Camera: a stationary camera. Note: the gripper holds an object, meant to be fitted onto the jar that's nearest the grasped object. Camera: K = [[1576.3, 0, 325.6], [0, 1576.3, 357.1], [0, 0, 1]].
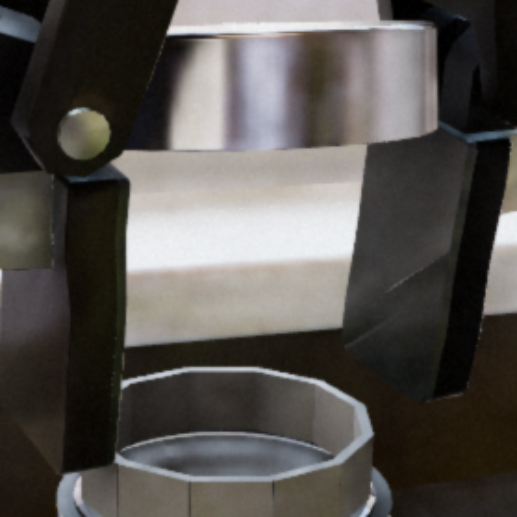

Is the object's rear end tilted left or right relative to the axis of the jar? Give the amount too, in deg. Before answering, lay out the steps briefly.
Lower end at x=257, y=133
10 mm back along its center line: x=253, y=48
If it were straight, that would be at x=259, y=49
The difference has a component of 5.5 px left
At about 8.48 px/mm, that's 5.5 / 8.48 = 0.6 mm
Its rear end leans asin(0.6 / 10) = 3° that way, so its lower end points right
Answer: Left, 3°
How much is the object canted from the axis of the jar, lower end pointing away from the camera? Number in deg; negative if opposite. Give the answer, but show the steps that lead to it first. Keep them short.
Lower end at x=257, y=133
10 mm back along its center line: x=253, y=48
If it were straight, that would be at x=259, y=49
The difference has a component of 2.1 px away from the camera
At about 1.48 px/mm, that's 2.1 / 1.48 = 1.4 mm
Its rear end leans asin(1.4 / 10) = 8° that way, so its lower end points toward the camera
Answer: -8
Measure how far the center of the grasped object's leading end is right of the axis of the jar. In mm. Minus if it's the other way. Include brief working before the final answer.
Lower end at x=257, y=133, jar at x=227, y=419
Gap along the axis ≈ 36.8 mm
Pushed straight on, it lands at x=249, y=415
Its miss has a component of 22.8 px right
Scale that way ≈ 7.84 px/mm
Offset = 22.8 / 7.84 = 2.9 mm
Answer: 2.9
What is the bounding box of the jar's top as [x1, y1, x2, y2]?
[80, 366, 372, 481]
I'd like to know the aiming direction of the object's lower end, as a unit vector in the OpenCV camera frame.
[0.03, 0.97, 0.22]
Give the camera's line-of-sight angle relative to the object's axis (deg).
85°
